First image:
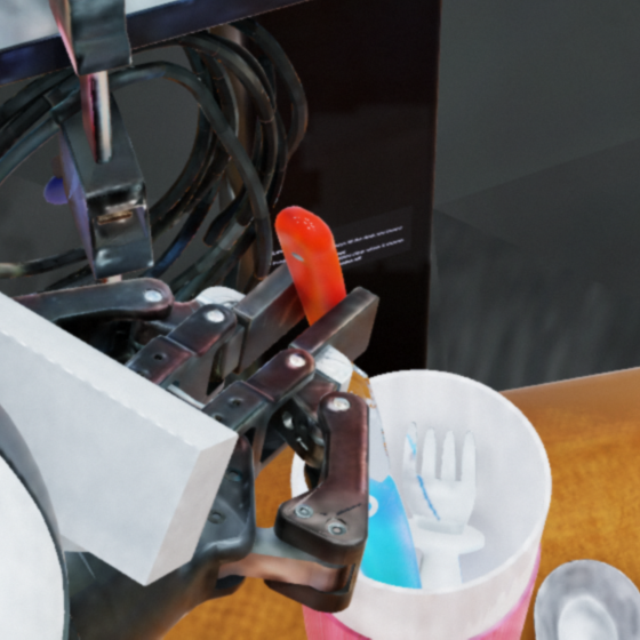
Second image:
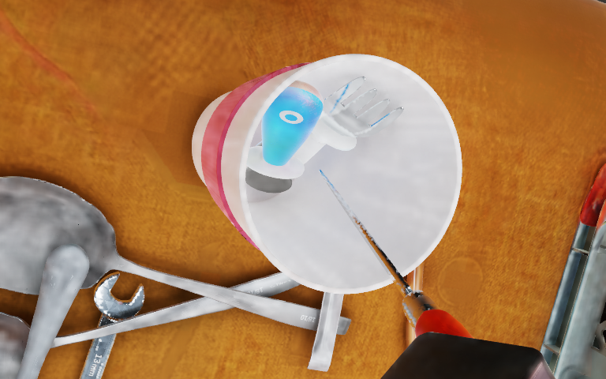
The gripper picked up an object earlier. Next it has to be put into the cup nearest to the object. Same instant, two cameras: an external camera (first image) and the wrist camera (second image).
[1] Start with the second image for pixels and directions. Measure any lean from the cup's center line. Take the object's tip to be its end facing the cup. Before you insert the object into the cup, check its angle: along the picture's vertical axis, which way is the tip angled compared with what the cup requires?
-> Up
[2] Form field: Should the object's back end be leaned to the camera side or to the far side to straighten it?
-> The back end should be leaned 8° to the far side.
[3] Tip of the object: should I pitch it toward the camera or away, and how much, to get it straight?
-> Toward, 8°
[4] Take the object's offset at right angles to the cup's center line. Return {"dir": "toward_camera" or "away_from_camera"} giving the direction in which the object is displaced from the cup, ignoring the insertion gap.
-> {"dir": "toward_camera"}
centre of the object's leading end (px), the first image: [375, 479]
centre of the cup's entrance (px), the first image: [421, 479]
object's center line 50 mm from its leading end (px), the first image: [359, 427]
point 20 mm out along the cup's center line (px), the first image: [422, 448]
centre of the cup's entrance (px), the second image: [356, 176]
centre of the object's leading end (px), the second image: [322, 174]
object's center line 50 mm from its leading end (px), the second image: [351, 215]
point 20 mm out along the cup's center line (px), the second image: [379, 182]
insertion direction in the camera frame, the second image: [-0.31, -0.12, 0.94]
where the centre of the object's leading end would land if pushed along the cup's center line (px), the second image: [315, 172]
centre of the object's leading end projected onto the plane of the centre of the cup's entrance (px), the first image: [375, 491]
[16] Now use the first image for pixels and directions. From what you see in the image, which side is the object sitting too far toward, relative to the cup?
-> The left
